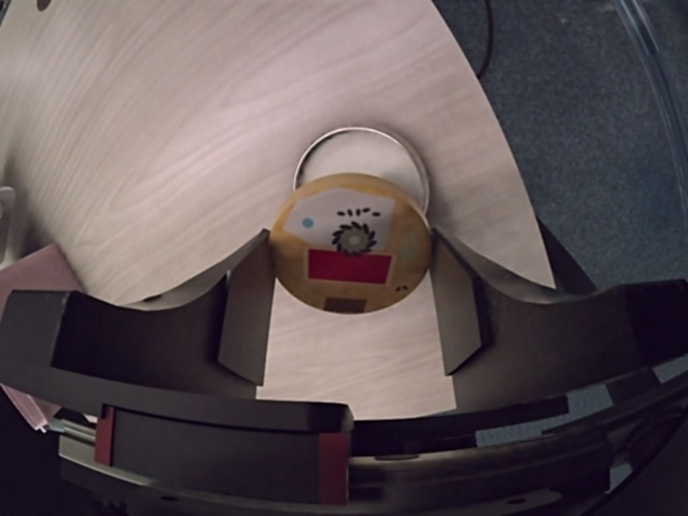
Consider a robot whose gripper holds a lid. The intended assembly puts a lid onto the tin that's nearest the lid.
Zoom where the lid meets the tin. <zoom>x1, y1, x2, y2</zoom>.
<zoom>170, 10, 550, 390</zoom>
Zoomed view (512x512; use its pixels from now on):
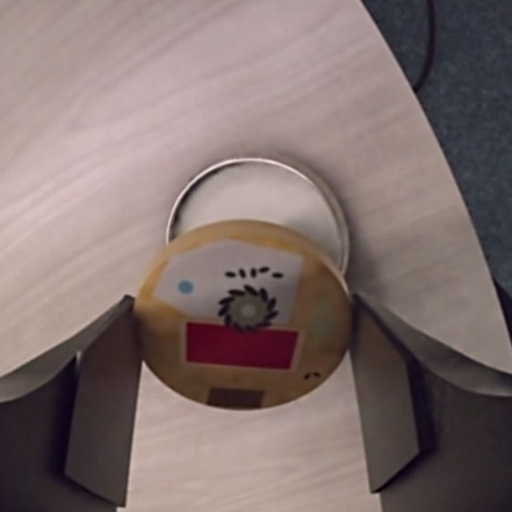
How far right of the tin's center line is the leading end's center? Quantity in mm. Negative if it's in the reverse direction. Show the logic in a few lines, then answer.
Leading end at (242, 318), tin at (250, 249)
Gap along the axis ≈ 22.2 mm
Pushed straight on, it lands at (257, 296)
Its miss has a component of 7.4 px right
Scale that way ≈ 2.7 px/mm
Offset = 7.4 / 2.7 = 2.7 mm
Answer: 2.7
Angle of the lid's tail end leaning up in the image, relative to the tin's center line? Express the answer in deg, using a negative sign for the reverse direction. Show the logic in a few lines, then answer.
Leading end at (242, 318)
10 mm back along its center line: (242, 337)
If it were straight, that would be at (234, 330)
The difference has a component of 7.4 px down in the image
At about 2.99 px/mm, that's 7.4 / 2.99 = 2.5 mm
Its tail end leans asin(2.5 / 10) = 14° that way, so its leading end points up in the image
Answer: -14
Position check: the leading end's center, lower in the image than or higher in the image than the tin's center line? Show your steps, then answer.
Leading end at (242, 318), tin at (250, 249)
Gap along the axis ≈ 22.2 mm
Pushed straight on, it lands at (257, 296)
Its miss has a component of 46.1 px down in the image
Scale that way ≈ 2.64 px/mm
Offset = 46.1 / 2.64 = 17.5 mm
Answer: Lower
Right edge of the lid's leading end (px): (349, 314)
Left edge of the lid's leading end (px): (137, 323)
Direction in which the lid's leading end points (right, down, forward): [0.02, -0.62, 0.78]
